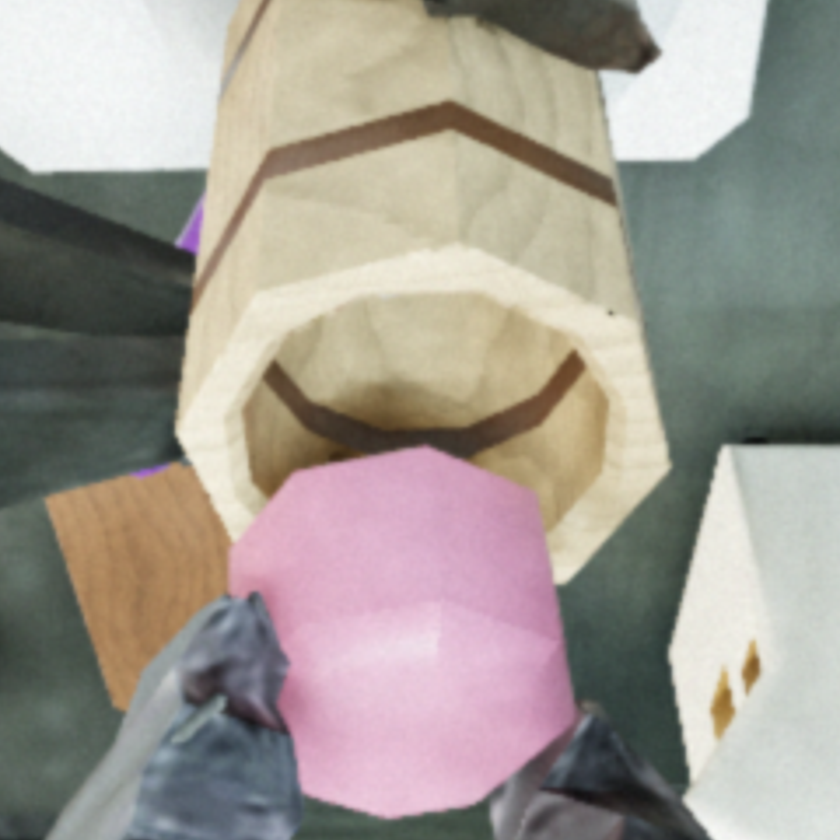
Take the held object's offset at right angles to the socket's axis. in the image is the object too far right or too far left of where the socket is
too far left
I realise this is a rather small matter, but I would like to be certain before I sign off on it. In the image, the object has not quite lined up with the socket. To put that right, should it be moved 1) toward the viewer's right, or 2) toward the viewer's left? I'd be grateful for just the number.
1
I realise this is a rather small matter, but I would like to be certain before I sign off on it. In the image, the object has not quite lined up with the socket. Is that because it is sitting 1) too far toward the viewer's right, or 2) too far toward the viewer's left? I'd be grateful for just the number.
2
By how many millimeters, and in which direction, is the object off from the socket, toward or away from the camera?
3.4 mm away from the camera
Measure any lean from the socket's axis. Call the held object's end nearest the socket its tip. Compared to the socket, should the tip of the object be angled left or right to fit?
Right.
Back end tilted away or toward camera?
away
